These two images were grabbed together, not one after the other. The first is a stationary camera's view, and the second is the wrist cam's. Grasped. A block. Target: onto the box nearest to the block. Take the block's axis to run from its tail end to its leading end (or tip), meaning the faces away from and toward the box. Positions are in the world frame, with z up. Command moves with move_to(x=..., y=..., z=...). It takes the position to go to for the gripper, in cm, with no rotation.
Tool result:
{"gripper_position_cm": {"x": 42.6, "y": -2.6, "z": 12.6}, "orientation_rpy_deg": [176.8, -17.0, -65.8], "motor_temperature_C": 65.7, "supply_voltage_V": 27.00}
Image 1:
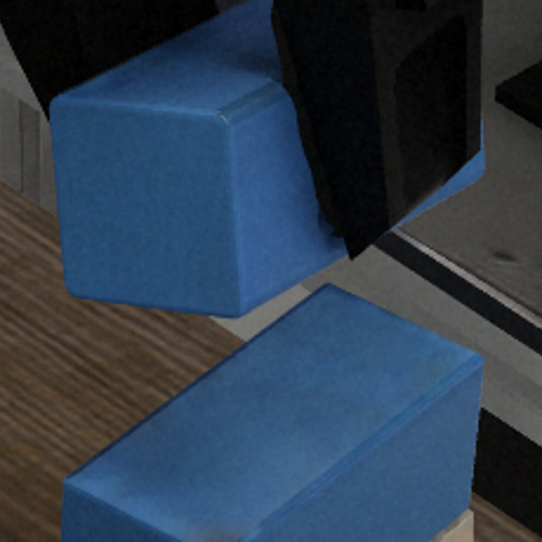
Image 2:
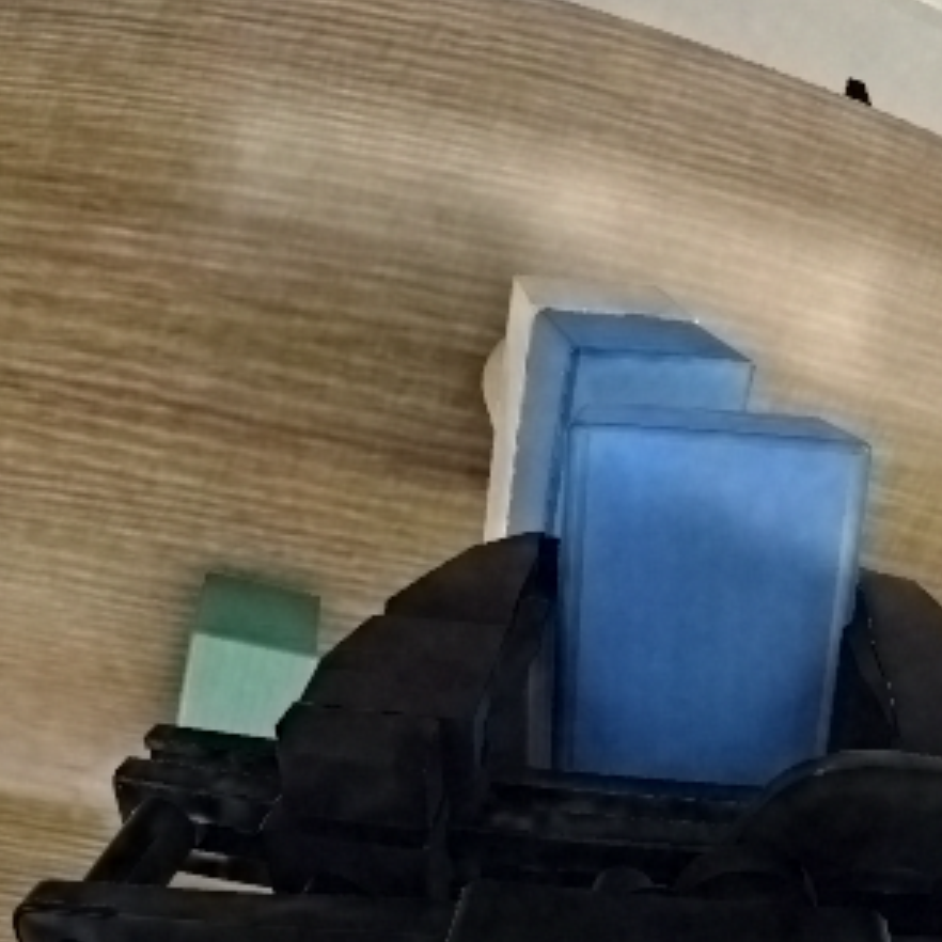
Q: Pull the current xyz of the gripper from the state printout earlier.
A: {"x": 42.6, "y": -2.6, "z": 12.6}
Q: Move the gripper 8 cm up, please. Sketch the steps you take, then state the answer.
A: Now at {"x": 42.6, "y": -2.6, "z": 12.6}
Move by {"x": 0.0, "y": 0.0, "z": 8.0}
x: 42.6 + 0.0 = 42.6
y: -2.6 + 0.0 = -2.6
z: 12.6 + 8.0 = 20.6
Answer: move_to(x=42.6, y=-2.6, z=20.6)
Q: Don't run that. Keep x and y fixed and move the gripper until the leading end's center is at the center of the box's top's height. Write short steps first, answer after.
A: Now at {"x": 42.6, "y": -2.6, "z": 12.6}
Move by {"x": 0.0, "y": 0.0, "z": -3.1}
x: 42.6 + 0.0 = 42.6
y: -2.6 + 0.0 = -2.6
z: 12.6 - 3.1 = 9.5
Answer: move_to(x=42.6, y=-2.6, z=9.5)
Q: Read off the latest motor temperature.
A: 65.7 C
